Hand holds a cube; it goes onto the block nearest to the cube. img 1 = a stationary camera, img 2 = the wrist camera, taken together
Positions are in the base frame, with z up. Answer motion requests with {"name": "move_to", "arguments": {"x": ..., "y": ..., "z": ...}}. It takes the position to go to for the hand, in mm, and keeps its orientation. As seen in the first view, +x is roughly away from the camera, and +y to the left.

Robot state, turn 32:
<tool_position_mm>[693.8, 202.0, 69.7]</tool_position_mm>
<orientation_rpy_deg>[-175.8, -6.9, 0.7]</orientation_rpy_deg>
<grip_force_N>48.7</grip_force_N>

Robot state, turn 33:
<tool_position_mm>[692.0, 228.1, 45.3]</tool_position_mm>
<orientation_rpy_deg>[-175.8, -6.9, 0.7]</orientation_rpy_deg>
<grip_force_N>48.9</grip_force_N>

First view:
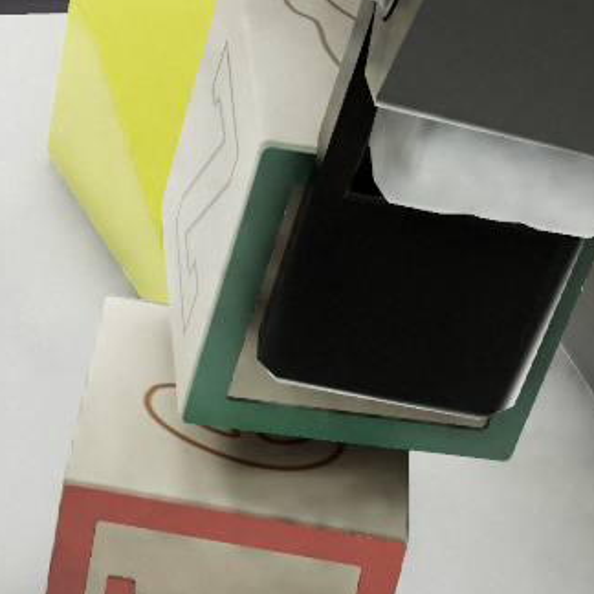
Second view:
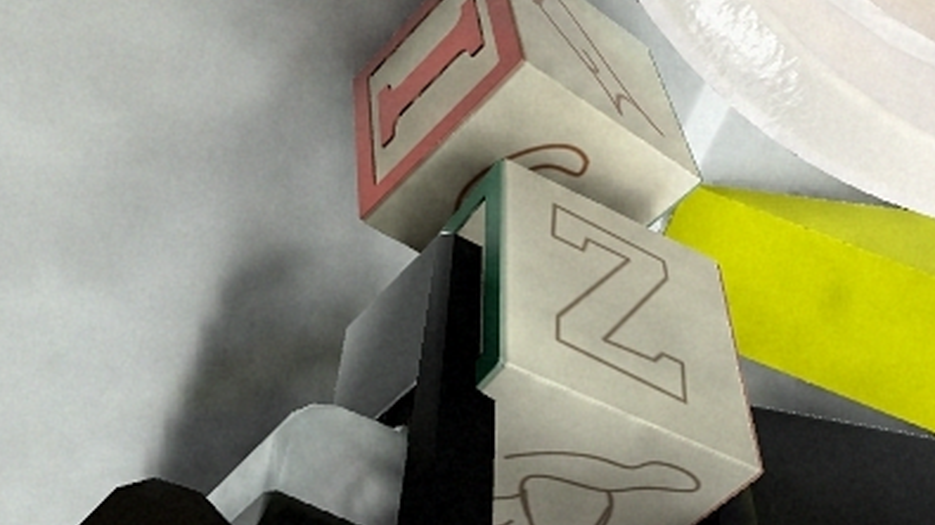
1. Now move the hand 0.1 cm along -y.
{"name": "move_to", "arguments": {"x": 692.0, "y": 227.1, "z": 45.3}}
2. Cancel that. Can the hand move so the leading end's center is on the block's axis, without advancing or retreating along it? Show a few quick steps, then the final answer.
Now at [692.0, 228.1, 45.3]
Move by [-5.8, 6.0, 0.0]
x: 692.0 - 5.8 = 686.2
y: 228.1 + 6.0 = 234.1
z: 45.3 + 0.0 = 45.3
=> {"name": "move_to", "arguments": {"x": 686.2, "y": 234.1, "z": 45.3}}
